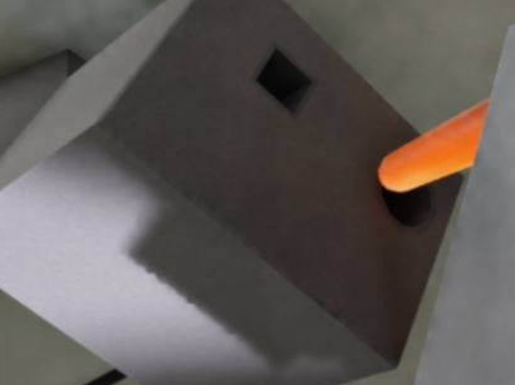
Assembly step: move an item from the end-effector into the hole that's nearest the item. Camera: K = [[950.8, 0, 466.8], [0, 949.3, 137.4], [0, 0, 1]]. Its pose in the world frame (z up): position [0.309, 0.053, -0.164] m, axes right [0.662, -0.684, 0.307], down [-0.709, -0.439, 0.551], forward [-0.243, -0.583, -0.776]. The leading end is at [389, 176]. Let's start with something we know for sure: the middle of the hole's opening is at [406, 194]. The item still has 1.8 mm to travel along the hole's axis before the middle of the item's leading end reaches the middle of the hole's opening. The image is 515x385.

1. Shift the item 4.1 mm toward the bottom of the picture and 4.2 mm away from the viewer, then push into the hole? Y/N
Yes. It's already straight, so go ahead.
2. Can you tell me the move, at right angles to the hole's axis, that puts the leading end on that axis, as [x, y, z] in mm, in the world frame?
[-0.1, -5.8, 0.2]
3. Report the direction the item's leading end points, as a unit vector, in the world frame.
[-0.87, 0.01, -0.49]
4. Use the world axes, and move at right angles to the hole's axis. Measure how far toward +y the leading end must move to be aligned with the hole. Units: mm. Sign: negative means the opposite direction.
-5.8
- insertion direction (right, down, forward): [-0.73, 0.34, 0.60]
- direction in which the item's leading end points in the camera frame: [-0.73, 0.35, 0.59]
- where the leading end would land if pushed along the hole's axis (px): [382, 179]
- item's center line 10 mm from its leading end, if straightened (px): [430, 157]
